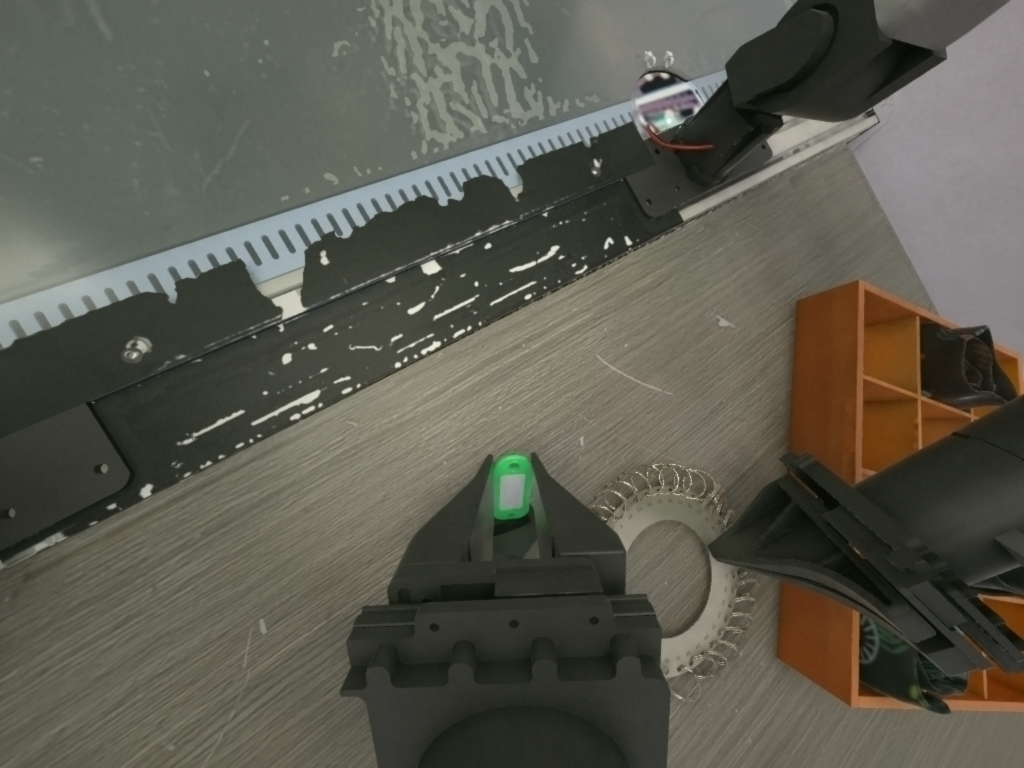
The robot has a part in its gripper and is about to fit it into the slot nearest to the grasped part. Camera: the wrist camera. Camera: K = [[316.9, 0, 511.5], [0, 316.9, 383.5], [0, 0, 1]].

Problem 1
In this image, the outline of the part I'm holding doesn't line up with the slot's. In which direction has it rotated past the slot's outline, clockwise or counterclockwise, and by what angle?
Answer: Clockwise, 12°.
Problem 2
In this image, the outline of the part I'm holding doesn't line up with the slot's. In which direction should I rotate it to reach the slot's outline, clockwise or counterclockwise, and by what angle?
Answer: Counterclockwise, 12°.
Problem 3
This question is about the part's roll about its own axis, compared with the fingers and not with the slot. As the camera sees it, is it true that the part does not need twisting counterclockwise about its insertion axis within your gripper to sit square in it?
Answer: Yes
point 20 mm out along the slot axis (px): [507, 503]
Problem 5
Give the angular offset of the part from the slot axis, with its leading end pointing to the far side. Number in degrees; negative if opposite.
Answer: 0
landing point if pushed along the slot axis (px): [510, 521]
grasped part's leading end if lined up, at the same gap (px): [509, 521]
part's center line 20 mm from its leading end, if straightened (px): [508, 495]
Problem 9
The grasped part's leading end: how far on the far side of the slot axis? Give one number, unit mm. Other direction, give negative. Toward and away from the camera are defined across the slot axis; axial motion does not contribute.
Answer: 2.9
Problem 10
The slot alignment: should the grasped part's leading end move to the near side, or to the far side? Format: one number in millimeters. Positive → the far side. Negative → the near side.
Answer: -2.9
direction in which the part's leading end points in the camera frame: [-0.04, 0.86, 0.50]
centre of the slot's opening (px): [509, 525]
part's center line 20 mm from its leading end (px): [511, 495]
